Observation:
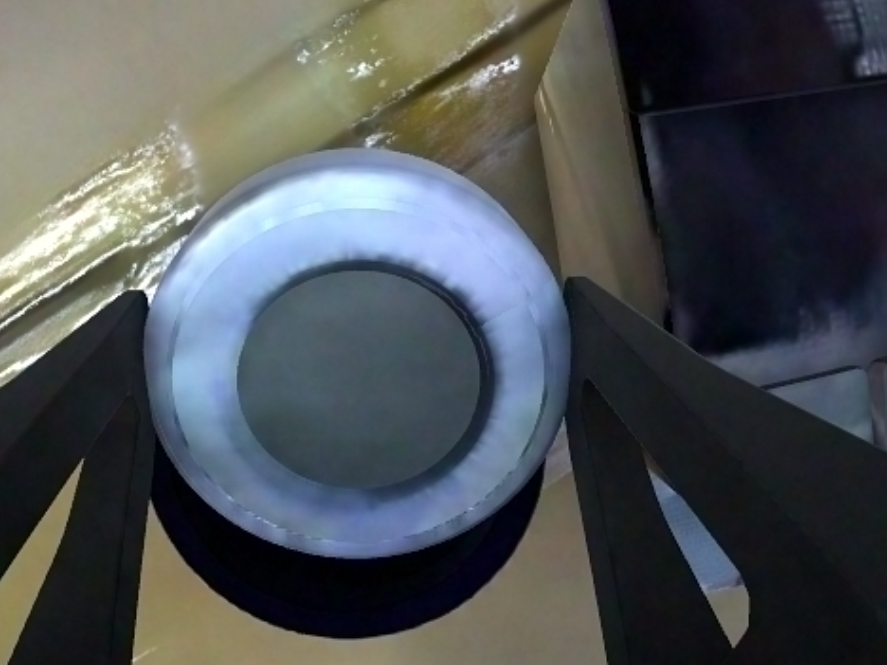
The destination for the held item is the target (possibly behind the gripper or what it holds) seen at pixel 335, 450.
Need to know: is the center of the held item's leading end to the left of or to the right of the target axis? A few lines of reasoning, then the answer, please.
Leading end at (357, 345), target at (335, 450)
Gap along the axis ≈ 21.2 mm
Pushed straight in, it lands at (370, 338)
Its miss has a component of 35.3 px to the right
Scale that way ≈ 5.66 px/mm
Offset = 35.3 / 5.66 = 6.2 mm
Answer: Right

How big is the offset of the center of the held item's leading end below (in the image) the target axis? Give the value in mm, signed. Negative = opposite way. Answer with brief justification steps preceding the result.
Leading end at (357, 345), target at (335, 450)
Gap along the axis ≈ 21.2 mm
Pushed straight in, it lands at (370, 338)
Its miss has a component of 112.0 px toward the top of the picture
Scale that way ≈ 5.59 px/mm
Offset = 112.0 / 5.59 = 20.0 mm
Answer: -20.0

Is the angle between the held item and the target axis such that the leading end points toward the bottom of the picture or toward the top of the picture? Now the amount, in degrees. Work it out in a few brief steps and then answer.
Leading end at (357, 345)
10 mm back along its center line: (358, 373)
If it were straight, that would be at (349, 349)
The difference has a component of 23.8 px toward the bottom of the picture
At about 7.14 px/mm, that's 23.8 / 7.14 = 3.3 mm
Its rear end leans asin(3.3 / 10) = 19° that way, so its leading end points toward the top of the picture
Answer: Up, 19°

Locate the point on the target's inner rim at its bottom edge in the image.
(336, 612)

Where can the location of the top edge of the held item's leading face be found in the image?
(358, 147)

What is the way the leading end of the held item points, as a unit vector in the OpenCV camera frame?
[-0.03, -0.19, 0.98]

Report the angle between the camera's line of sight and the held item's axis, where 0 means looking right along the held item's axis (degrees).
23°

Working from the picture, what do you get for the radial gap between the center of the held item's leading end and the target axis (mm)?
21.0 mm
